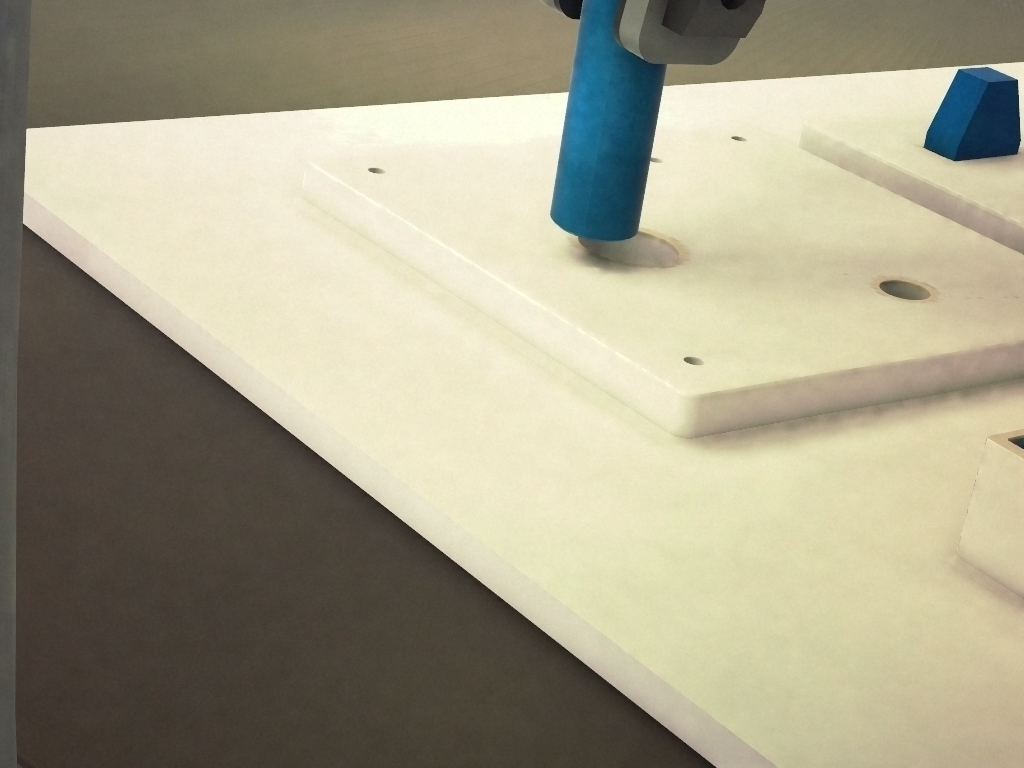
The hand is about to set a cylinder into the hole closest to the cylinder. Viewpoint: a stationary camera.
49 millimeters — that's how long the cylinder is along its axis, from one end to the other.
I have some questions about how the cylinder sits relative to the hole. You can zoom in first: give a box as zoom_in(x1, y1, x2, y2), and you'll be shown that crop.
zoom_in(400, 0, 730, 330)
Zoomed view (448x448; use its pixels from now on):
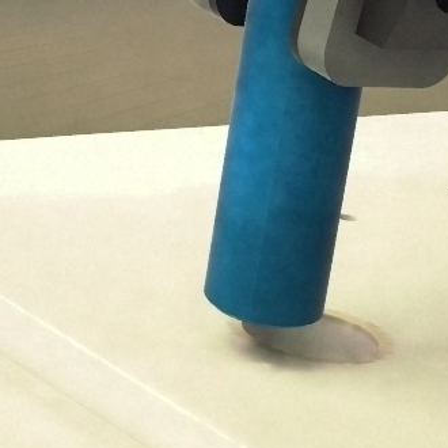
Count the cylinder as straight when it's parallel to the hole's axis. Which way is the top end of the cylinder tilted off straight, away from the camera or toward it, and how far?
Toward the camera, 1.9 degrees
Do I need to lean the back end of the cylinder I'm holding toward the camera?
No.
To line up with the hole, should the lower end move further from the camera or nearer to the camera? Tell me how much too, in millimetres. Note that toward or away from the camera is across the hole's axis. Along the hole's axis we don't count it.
Further, 9.6 mm
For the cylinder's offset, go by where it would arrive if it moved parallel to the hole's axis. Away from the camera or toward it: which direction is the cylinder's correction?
Away from the camera.
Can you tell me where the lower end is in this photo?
[262, 306]
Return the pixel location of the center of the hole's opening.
[310, 332]
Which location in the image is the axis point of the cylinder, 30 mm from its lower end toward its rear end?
[300, 79]
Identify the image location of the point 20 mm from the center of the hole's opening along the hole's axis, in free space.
[336, 186]
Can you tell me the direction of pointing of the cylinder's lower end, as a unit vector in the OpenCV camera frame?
[-0.14, 0.90, 0.42]
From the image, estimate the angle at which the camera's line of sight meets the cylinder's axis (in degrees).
69.3°
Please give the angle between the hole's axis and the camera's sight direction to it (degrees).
70.9°
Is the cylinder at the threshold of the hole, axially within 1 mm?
No
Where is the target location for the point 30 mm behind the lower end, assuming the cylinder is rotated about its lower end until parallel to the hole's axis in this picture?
[301, 77]
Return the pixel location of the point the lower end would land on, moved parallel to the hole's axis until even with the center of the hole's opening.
[255, 348]
